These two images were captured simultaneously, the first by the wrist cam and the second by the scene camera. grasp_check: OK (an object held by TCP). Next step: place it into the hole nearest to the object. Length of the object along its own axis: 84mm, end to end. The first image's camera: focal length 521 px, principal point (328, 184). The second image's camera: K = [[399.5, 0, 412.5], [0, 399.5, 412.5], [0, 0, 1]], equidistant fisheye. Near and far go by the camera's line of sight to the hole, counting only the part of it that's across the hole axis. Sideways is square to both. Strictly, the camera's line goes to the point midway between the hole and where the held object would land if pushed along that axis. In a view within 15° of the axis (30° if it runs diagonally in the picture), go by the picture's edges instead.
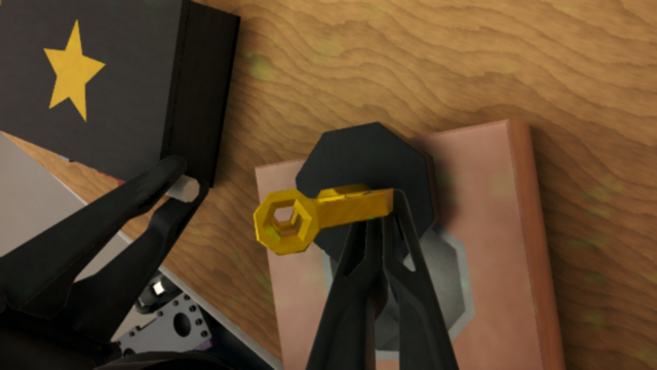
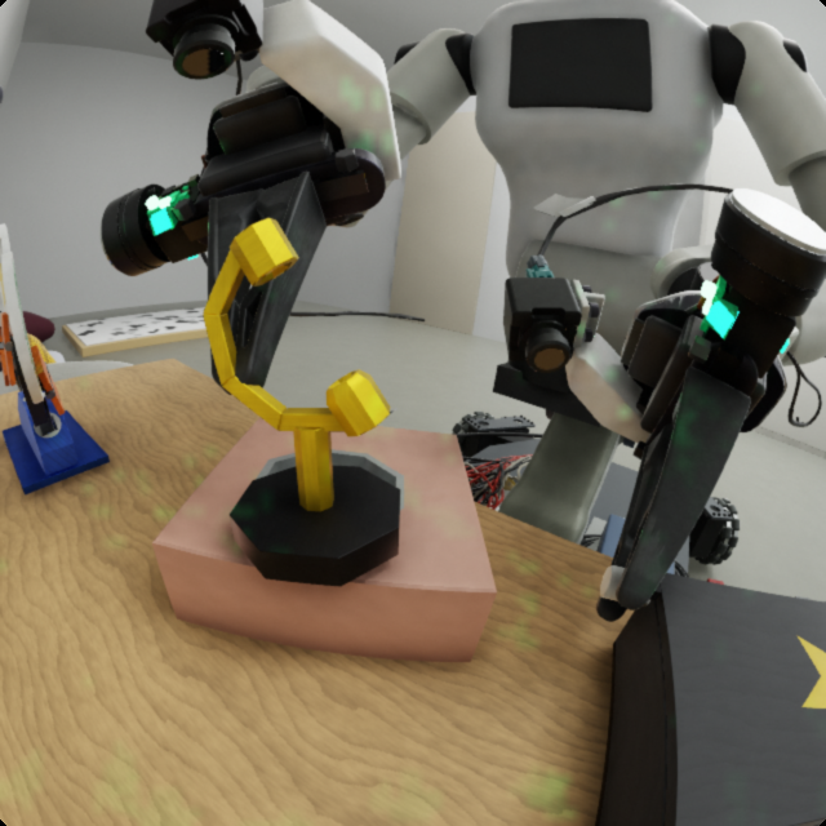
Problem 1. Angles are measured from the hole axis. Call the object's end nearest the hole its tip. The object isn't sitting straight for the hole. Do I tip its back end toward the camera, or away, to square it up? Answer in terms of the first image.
Away
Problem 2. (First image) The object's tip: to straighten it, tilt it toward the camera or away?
Toward, by 4°.
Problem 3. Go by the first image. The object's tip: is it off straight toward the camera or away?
Away, by 4°.
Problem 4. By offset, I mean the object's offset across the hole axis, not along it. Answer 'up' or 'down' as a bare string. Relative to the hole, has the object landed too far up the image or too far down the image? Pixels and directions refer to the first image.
up
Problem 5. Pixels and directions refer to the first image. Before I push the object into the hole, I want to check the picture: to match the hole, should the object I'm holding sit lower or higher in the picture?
lower
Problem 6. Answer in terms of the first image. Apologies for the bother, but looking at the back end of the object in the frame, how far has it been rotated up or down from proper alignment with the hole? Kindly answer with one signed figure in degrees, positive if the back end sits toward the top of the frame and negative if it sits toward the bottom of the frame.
-2°
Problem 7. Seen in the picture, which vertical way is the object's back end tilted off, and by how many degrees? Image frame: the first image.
Down, 2°
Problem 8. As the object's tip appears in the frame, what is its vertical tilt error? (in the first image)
Tip tilted up
